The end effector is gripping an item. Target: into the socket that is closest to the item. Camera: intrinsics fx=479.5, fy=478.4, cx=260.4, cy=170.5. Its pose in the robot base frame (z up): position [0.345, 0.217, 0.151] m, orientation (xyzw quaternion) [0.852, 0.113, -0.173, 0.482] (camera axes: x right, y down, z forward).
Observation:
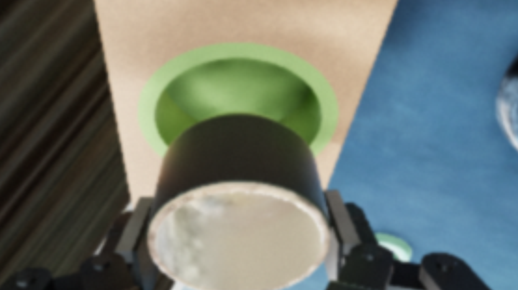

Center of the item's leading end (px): (239, 160)
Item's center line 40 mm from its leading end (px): (239, 244)
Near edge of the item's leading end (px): (239, 108)
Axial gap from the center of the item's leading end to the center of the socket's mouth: 7 mm
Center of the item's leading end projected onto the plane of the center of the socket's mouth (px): (239, 146)
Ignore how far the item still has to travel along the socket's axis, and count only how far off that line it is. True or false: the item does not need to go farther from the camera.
True
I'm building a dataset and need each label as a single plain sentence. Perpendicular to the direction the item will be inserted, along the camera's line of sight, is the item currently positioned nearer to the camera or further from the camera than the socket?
It is positioned further from the camera.
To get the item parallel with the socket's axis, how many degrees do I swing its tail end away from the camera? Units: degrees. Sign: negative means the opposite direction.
8
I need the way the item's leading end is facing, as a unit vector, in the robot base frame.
[-0.41, -0.26, -0.87]
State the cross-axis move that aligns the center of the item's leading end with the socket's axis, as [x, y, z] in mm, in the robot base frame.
[-0.7, 12.9, -1.3]
